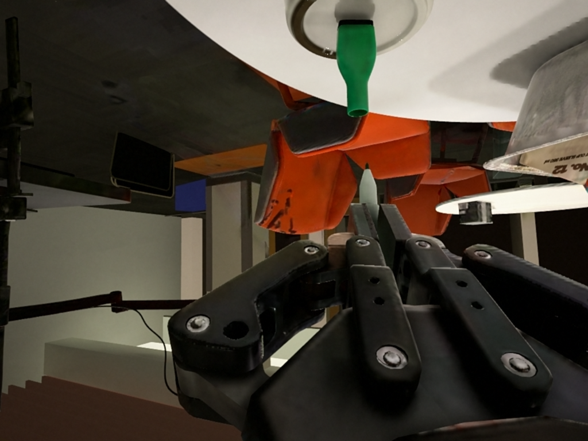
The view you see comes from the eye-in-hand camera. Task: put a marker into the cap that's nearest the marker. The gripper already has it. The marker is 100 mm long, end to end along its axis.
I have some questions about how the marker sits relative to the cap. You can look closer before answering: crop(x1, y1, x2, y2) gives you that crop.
crop(310, 90, 440, 220)
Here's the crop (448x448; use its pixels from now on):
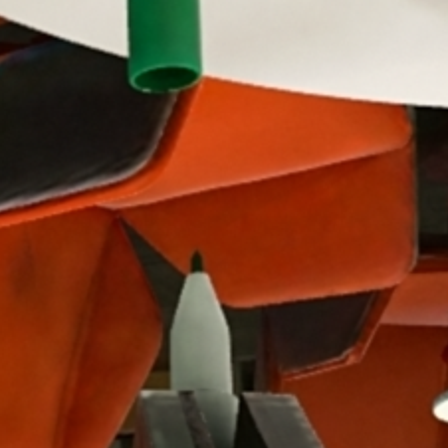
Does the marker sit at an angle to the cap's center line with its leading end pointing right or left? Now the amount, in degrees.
0°
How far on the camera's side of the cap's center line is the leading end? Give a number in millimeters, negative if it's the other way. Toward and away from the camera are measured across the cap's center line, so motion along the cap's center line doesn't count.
-5
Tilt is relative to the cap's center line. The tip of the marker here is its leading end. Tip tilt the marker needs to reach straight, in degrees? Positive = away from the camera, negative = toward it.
-14°
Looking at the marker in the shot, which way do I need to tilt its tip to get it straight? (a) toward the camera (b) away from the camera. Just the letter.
a
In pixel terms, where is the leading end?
[196, 246]
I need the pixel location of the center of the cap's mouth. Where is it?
[165, 78]
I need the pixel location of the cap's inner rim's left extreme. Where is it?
[133, 81]
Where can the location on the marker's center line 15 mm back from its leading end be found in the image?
[199, 338]
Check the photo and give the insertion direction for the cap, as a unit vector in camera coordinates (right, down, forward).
[-0.02, -1.00, 0.10]
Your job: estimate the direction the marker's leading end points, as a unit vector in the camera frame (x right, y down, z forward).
[0.03, -0.95, 0.32]
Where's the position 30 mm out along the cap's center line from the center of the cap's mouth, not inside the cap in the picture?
[172, 279]
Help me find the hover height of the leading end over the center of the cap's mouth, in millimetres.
24
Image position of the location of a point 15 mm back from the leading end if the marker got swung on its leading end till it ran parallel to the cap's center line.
[199, 346]
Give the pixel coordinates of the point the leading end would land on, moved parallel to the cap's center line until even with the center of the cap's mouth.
[190, 90]
